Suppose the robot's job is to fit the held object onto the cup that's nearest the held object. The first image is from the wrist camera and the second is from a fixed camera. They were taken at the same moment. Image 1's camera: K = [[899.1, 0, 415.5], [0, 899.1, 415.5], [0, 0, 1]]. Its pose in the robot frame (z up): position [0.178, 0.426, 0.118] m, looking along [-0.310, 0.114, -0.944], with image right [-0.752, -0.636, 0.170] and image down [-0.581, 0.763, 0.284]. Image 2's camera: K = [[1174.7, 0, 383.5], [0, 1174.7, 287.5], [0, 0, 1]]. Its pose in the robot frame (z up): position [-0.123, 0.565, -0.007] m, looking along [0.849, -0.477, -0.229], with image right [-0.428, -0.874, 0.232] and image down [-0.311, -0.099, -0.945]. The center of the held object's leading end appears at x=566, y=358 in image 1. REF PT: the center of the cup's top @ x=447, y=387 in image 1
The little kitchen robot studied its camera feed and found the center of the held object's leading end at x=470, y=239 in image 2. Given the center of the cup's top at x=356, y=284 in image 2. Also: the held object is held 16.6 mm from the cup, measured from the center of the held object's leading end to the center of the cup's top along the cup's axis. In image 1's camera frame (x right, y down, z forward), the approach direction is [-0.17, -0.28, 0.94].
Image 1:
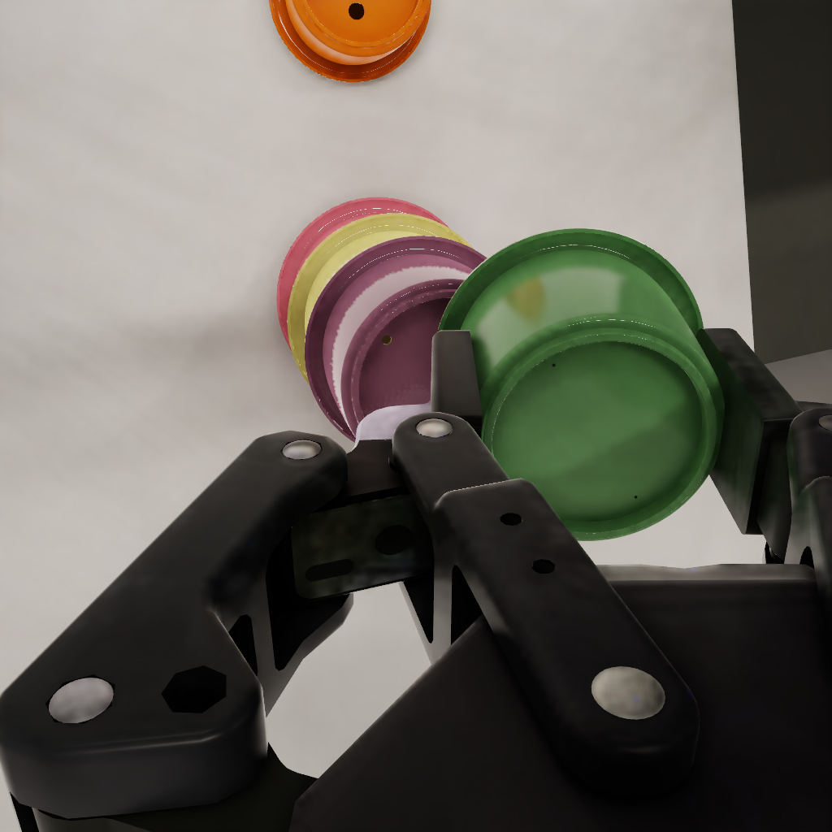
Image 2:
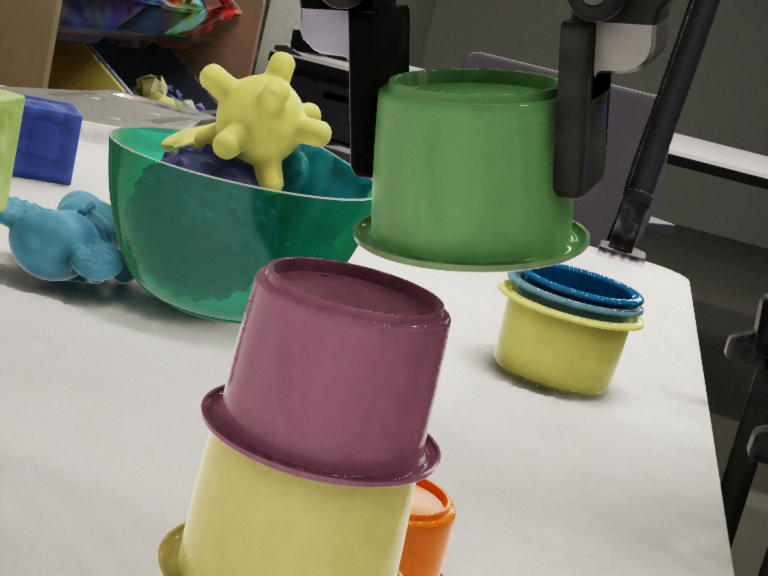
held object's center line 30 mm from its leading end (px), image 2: x=475, y=111
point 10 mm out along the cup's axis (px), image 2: x=366, y=243
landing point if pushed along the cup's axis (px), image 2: x=453, y=306
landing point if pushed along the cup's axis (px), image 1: x=542, y=341

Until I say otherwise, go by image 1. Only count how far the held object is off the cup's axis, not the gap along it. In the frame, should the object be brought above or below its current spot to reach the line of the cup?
Below

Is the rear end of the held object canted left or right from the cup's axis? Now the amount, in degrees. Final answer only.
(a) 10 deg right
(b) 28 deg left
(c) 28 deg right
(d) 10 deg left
d

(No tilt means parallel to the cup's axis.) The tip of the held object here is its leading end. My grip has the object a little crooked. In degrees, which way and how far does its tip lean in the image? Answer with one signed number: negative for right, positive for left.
-10°

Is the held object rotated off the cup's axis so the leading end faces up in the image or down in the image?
up

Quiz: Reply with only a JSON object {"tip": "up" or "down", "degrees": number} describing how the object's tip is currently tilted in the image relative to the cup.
{"tip": "up", "degrees": 9}

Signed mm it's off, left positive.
-21 mm

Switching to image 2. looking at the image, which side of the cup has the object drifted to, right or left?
right
